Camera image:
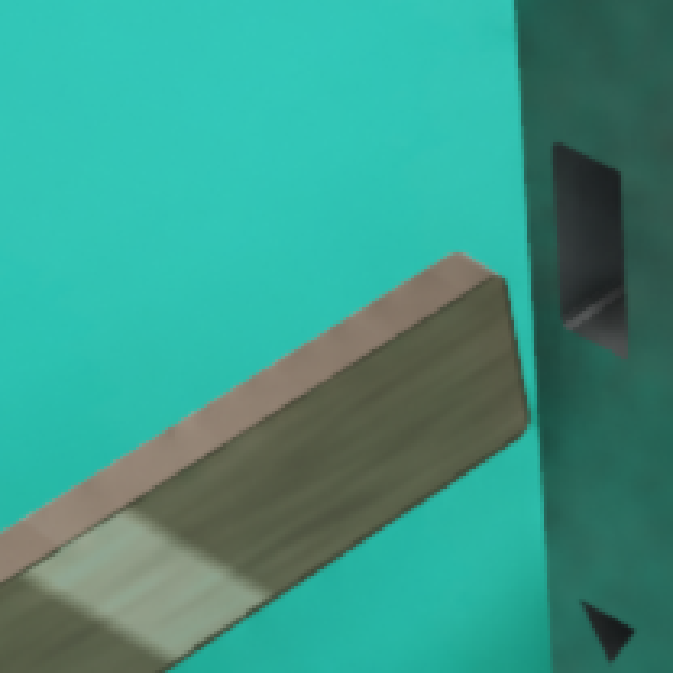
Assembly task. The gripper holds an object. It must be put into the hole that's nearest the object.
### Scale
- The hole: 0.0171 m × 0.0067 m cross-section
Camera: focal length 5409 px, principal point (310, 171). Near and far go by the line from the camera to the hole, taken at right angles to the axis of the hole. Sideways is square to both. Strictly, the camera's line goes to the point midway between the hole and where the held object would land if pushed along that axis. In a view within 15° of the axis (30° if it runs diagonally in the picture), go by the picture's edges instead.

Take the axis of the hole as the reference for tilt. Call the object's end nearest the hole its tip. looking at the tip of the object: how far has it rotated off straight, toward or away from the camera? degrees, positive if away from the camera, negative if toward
-9°
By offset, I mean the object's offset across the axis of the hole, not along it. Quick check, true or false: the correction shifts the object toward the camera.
True
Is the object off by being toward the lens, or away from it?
Away from the lens, 8.1 mm.
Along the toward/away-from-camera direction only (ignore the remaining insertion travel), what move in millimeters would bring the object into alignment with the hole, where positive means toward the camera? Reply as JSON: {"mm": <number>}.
{"mm": 8.1}
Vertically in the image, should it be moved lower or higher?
Higher
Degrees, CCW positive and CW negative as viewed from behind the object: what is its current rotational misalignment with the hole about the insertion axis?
4°
